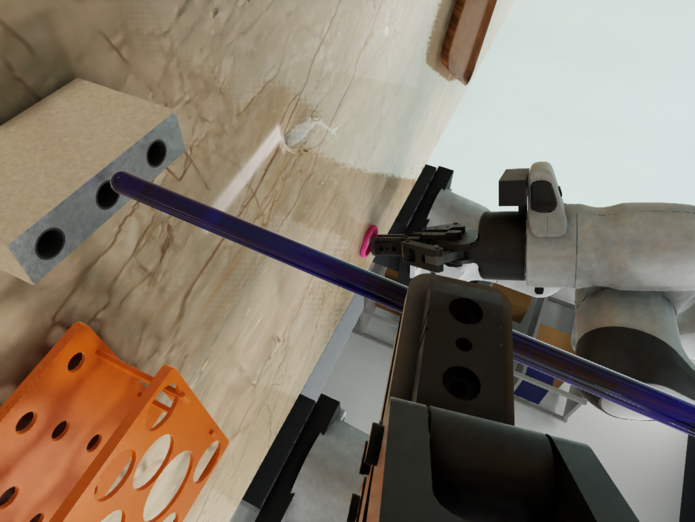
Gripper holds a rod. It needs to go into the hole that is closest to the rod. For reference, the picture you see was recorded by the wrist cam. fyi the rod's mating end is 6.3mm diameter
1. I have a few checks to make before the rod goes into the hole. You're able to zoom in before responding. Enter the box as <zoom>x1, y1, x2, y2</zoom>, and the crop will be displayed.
<zoom>80, 100, 220, 240</zoom>
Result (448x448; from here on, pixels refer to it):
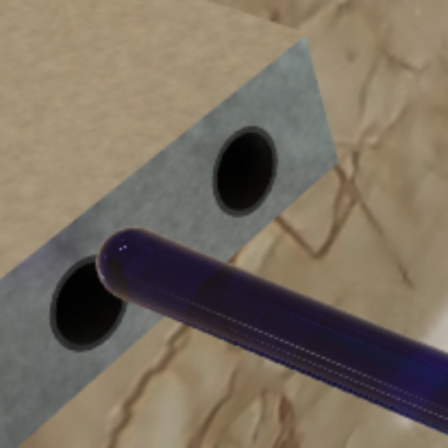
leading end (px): [108, 253]
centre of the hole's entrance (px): [90, 303]
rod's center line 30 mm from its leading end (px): [398, 372]
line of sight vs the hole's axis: 49.0°
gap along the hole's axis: 2 mm
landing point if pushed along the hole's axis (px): [88, 245]
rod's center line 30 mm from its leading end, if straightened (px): [398, 365]

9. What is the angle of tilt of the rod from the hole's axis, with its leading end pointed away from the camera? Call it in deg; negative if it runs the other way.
-0.6

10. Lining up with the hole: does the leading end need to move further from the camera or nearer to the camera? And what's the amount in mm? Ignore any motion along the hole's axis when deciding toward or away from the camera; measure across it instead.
further, 3 mm

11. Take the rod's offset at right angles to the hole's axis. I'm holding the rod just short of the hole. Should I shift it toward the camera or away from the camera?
I should shift it away from the camera.

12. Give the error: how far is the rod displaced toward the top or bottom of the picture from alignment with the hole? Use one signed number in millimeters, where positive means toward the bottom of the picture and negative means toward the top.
-5 mm

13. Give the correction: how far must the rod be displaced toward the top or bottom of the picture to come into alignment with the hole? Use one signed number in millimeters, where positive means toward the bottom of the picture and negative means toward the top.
+5 mm

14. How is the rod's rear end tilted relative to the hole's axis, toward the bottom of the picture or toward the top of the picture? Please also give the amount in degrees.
down, 1.0°

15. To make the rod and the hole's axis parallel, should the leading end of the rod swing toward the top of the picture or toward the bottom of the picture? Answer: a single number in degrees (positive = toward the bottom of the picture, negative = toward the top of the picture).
1.0
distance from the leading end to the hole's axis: 5 mm
